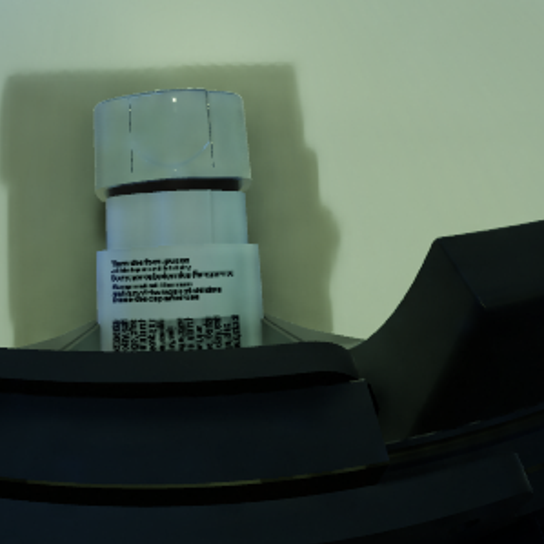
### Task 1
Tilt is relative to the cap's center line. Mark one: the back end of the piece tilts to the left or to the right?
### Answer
left
